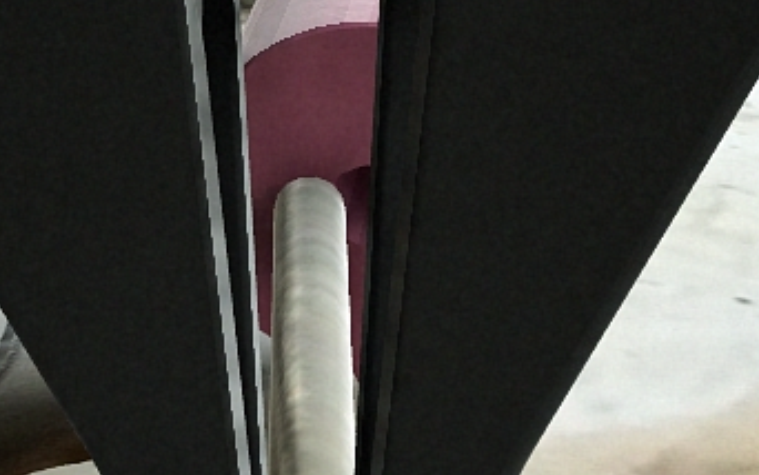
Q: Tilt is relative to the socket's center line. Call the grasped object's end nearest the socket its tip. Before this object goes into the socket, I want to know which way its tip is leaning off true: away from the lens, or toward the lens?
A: Toward the lens
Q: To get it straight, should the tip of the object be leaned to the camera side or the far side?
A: Lean it 3° to the far side.
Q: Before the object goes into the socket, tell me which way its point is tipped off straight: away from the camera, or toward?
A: Toward
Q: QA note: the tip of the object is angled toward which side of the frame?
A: Left
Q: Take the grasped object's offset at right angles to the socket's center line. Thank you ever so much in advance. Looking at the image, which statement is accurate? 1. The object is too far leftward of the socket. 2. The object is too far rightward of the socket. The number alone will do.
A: 1
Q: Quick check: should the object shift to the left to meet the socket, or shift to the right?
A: It should shift to the right.
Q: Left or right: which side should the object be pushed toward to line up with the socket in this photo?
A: right
